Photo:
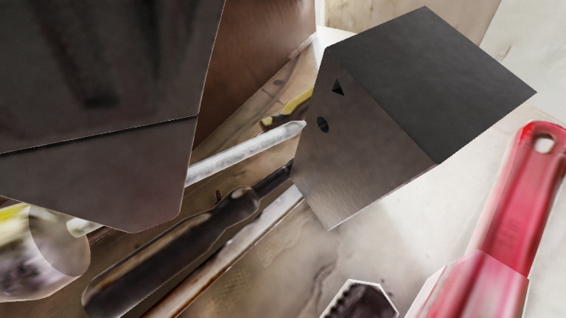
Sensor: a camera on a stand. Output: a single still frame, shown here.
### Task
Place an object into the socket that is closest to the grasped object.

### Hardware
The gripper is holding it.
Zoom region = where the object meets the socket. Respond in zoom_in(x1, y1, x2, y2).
zoom_in(220, 60, 350, 190)
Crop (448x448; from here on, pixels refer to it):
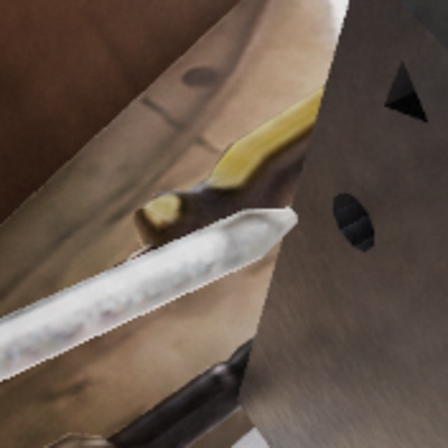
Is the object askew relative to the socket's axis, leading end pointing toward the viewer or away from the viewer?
Away
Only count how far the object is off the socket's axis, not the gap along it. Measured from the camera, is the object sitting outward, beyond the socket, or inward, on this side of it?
Inward
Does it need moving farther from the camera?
Yes.
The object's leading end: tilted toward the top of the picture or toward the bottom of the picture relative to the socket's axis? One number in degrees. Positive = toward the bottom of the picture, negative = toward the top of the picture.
3
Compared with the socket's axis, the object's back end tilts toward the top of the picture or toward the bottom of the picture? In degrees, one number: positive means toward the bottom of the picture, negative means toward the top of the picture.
-3
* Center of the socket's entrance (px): (353, 221)
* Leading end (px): (292, 216)
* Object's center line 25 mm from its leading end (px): (41, 326)
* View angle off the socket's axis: 61°
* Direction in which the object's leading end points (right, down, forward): [0.84, -0.41, 0.35]
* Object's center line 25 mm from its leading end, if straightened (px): (48, 344)
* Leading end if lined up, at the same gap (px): (294, 253)
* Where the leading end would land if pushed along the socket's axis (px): (353, 184)
